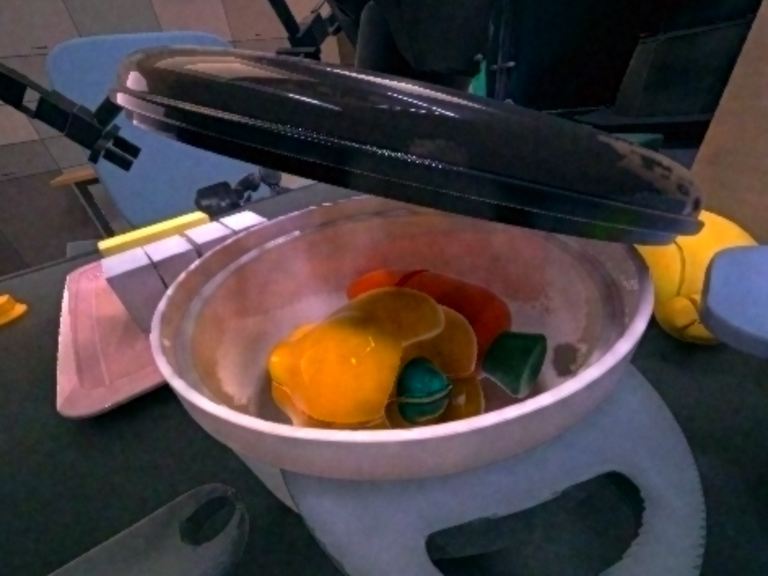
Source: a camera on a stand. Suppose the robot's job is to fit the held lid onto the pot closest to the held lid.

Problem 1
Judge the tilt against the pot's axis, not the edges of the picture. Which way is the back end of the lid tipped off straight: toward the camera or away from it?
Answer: The back end is tipped away from the camera.
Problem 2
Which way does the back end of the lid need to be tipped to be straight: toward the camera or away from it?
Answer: The back end needs to be tipped toward the camera.
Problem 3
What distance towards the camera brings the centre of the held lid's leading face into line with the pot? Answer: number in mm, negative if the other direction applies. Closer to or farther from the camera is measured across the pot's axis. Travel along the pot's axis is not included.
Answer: 4.2
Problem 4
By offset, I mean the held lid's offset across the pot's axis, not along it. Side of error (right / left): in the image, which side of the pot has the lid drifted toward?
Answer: Right
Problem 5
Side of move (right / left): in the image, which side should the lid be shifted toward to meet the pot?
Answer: Left
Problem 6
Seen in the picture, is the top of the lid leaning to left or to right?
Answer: right
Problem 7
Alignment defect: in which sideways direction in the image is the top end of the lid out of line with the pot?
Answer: Right
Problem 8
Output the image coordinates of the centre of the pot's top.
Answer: (373, 247)
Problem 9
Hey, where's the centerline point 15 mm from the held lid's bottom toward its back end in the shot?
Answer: (412, 94)
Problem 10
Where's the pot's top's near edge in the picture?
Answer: (374, 442)
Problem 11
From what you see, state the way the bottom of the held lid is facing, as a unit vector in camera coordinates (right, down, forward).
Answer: [-0.20, 0.86, 0.48]
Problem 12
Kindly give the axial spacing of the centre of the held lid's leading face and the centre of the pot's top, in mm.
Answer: 19.8 mm
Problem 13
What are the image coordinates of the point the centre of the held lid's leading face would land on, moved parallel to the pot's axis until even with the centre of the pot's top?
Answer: (400, 238)
